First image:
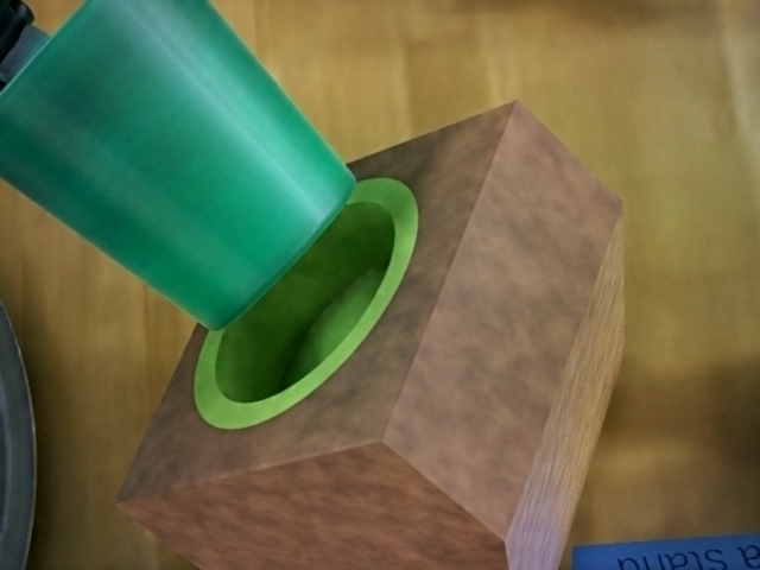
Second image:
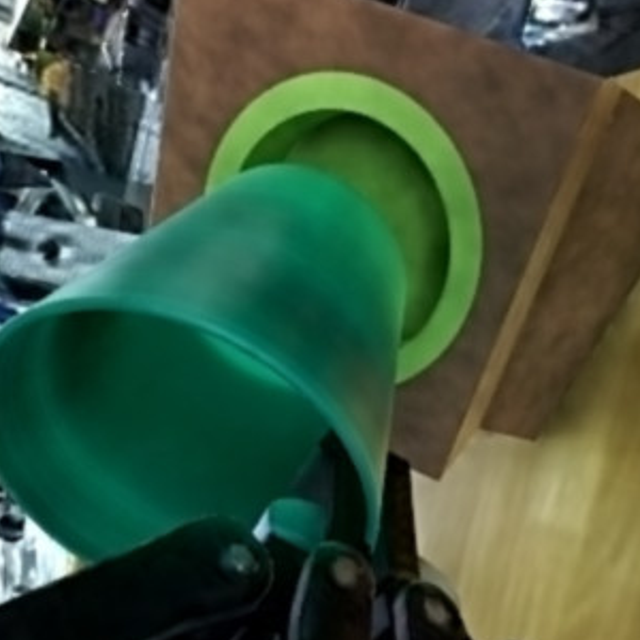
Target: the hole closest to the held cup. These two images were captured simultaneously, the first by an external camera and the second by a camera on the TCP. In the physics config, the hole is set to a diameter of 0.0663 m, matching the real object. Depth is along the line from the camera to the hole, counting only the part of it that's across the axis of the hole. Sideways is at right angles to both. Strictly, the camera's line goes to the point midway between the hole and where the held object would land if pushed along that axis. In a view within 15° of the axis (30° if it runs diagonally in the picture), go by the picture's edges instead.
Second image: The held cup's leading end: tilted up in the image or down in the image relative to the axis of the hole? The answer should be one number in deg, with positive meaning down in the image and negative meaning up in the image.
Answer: -20
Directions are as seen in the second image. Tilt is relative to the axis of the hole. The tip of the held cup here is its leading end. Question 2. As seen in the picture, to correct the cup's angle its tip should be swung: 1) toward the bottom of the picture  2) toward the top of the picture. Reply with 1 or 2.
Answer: 1
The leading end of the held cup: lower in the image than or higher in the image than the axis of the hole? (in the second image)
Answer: lower
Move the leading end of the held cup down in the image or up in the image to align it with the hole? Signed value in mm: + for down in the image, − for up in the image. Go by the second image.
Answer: -3.4
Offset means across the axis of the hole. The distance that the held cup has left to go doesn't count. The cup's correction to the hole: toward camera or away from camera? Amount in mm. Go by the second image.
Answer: Toward camera, 5.1 mm.
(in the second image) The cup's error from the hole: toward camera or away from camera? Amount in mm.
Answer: Away from camera, 5.1 mm.
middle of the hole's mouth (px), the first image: (303, 300)
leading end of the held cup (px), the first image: (287, 258)
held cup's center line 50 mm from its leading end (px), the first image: (149, 128)
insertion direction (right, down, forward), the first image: [0.67, 0.58, 0.45]
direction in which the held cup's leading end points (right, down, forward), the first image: [0.72, 0.68, 0.13]
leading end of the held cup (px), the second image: (301, 270)
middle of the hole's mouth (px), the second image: (332, 246)
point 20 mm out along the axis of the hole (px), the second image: (297, 257)
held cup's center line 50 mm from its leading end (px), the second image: (235, 381)
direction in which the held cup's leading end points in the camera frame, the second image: [0.21, -0.67, 0.72]
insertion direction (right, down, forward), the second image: [0.39, -0.39, 0.83]
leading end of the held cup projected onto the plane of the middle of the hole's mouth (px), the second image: (320, 263)
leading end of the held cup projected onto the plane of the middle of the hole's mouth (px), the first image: (315, 282)
